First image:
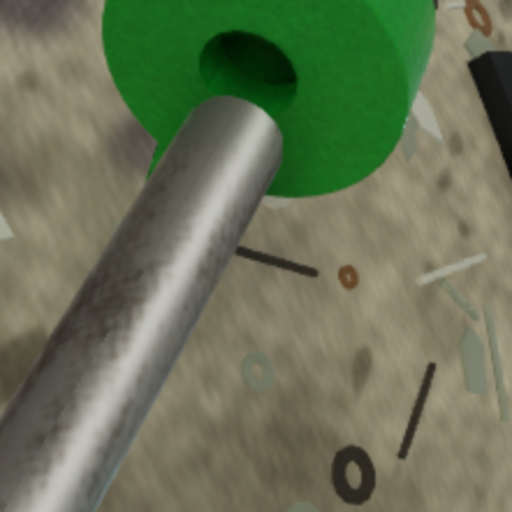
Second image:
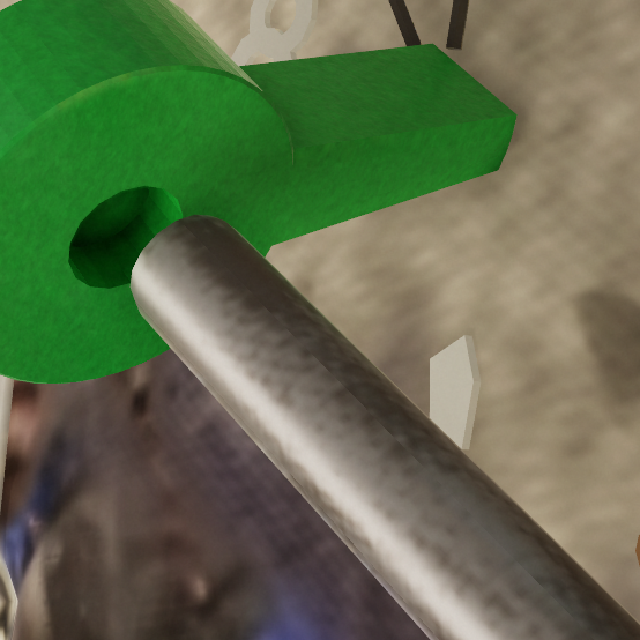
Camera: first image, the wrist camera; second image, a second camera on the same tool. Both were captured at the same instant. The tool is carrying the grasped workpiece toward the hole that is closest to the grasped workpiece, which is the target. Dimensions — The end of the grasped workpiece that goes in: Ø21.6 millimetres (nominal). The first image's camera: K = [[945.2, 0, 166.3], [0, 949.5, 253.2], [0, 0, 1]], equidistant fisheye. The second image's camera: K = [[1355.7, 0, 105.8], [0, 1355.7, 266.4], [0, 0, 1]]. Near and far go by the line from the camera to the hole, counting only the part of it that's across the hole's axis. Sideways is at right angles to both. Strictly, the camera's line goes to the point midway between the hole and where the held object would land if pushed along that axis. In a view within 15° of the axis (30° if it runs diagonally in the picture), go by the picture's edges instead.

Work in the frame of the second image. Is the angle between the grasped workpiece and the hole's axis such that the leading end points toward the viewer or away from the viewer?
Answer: toward
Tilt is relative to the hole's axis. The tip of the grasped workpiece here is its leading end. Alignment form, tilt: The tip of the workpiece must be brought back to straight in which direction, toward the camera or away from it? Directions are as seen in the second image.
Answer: The tip must be brought back 3° away from the camera.
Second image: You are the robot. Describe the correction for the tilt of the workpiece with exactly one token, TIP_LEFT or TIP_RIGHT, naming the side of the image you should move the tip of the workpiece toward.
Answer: TIP_RIGHT
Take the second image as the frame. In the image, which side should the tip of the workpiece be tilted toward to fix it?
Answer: Right
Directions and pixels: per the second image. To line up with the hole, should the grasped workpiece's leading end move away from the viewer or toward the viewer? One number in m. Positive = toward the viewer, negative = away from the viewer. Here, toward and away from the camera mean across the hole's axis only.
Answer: -0.0022
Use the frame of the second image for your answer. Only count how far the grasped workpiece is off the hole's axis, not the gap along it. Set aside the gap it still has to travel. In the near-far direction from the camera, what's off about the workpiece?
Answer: It's too near the camera.
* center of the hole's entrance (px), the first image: (247, 75)
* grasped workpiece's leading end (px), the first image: (239, 131)
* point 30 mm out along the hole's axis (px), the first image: (194, 161)
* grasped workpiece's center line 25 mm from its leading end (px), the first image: (189, 217)
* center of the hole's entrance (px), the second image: (126, 238)
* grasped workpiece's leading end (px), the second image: (178, 261)
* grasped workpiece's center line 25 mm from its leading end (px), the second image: (264, 351)
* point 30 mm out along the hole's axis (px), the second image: (206, 346)
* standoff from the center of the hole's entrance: 0.0136 m
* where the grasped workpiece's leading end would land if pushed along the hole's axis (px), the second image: (142, 215)
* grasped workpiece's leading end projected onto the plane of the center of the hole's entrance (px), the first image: (260, 94)
